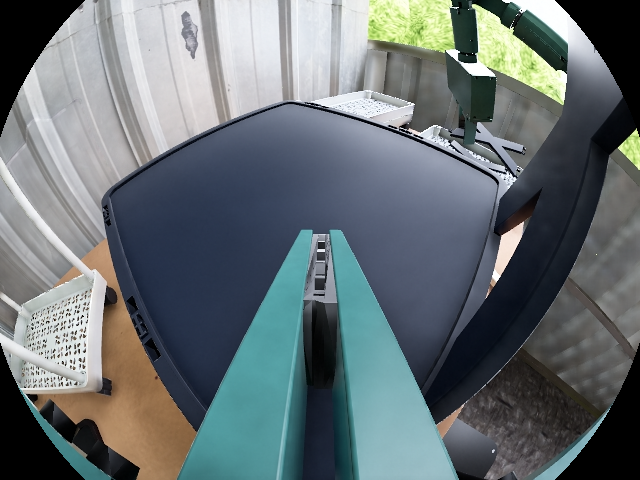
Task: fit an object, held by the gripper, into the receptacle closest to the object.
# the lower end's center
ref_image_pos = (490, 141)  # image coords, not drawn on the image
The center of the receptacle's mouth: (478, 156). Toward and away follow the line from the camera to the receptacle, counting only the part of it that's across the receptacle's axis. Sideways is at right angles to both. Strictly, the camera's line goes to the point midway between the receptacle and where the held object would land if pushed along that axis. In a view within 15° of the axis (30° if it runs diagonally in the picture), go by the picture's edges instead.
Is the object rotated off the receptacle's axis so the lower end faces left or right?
left
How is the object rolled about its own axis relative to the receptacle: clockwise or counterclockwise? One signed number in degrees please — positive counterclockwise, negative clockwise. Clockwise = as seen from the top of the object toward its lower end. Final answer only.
-3
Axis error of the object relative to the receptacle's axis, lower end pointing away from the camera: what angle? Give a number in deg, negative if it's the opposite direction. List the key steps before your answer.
If it were straight, the object would be seen about 75° from end-on
It's seen about 63° from end-on
Its top leans 75 - 63 = 12° towards the camera, so its lower end points away from the camera
Answer: 12
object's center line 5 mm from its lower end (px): (490, 140)
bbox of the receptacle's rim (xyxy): [412, 125, 529, 203]
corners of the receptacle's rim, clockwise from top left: (412, 139), (435, 125), (528, 173), (529, 203)
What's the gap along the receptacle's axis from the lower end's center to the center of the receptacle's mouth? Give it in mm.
Can't tell exactly from this far: roughly 25 to 84 mm. A closer look would settle it.
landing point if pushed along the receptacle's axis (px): (483, 157)
